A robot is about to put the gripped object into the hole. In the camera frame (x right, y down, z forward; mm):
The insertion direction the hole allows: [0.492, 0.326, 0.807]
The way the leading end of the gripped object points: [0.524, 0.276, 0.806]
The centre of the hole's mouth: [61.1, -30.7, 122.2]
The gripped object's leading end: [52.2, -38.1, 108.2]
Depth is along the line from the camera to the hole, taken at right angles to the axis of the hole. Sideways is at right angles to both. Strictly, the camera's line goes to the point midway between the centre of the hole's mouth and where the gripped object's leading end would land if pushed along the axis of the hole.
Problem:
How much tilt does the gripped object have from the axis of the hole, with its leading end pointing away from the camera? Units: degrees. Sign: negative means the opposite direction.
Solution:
3
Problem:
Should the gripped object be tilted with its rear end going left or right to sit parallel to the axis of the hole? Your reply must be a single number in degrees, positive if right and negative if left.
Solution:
2
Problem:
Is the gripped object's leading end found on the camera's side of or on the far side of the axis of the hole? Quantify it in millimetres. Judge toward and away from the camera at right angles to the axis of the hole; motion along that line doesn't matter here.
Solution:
Far side, 1.7 mm
